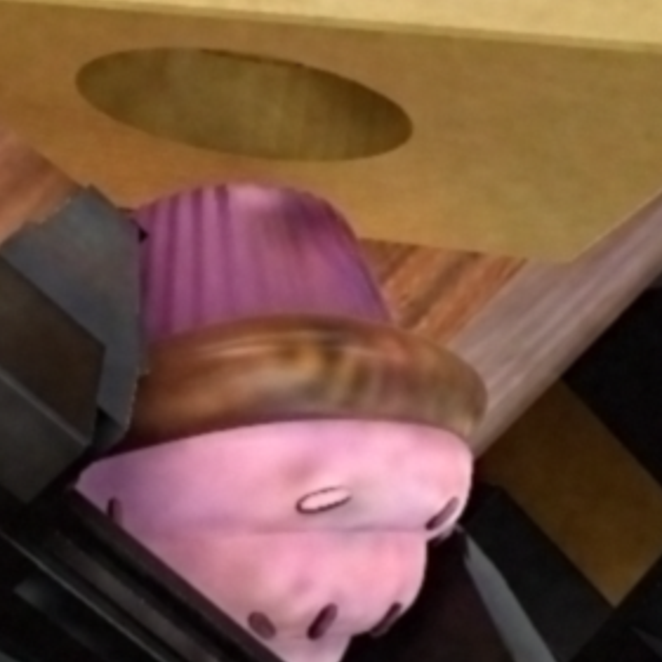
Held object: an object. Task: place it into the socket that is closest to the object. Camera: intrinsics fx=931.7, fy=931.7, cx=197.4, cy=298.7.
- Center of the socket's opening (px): [242, 113]
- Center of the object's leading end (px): [224, 237]
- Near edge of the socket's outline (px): [251, 53]
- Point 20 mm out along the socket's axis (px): [215, 279]
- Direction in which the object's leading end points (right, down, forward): [-0.08, -0.93, 0.37]
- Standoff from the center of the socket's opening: 14.0 mm
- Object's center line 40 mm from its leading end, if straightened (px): [172, 563]
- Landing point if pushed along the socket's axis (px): [241, 129]

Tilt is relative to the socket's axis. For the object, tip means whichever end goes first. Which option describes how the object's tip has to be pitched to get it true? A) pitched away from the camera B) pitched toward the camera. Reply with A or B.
B

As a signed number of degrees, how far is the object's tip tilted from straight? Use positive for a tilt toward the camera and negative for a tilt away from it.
-17°

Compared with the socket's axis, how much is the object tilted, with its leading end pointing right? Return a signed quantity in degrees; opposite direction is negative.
-13

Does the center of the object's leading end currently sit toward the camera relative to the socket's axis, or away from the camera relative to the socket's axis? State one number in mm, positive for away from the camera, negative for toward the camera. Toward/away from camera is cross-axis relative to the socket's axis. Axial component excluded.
6.6

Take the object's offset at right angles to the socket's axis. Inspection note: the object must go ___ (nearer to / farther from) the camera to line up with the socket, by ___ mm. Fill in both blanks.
Nearer to, 6.6 mm
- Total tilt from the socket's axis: 21 degrees
